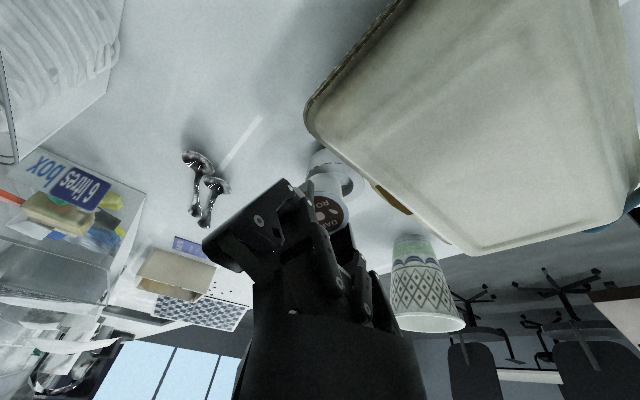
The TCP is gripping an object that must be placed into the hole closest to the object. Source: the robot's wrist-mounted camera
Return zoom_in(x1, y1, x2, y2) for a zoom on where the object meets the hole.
zoom_in(250, 140, 360, 250)
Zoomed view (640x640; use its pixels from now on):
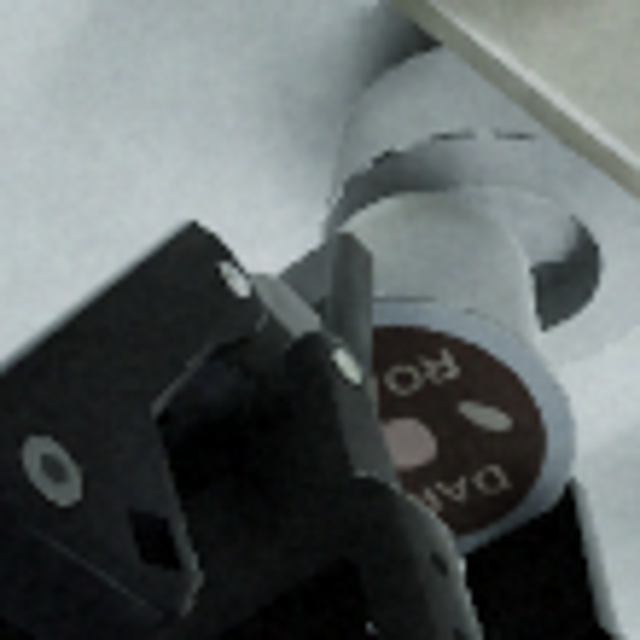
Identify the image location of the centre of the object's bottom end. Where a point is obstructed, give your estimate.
[427, 282]
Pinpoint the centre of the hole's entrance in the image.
[491, 266]
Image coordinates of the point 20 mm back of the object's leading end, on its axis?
[418, 347]
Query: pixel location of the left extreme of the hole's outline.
[382, 253]
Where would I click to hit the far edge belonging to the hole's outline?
[480, 336]
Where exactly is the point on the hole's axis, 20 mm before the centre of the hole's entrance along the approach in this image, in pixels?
[482, 350]
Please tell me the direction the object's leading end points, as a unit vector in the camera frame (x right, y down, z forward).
[0.09, -0.58, 0.81]
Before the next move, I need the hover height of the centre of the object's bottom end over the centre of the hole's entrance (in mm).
5.8
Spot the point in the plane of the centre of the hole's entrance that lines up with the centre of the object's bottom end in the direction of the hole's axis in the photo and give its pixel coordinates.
[430, 259]
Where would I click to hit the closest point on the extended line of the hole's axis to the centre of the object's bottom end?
[489, 289]
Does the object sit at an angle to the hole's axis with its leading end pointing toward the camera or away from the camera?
Away
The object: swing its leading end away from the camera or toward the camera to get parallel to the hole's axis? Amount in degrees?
14.9° toward
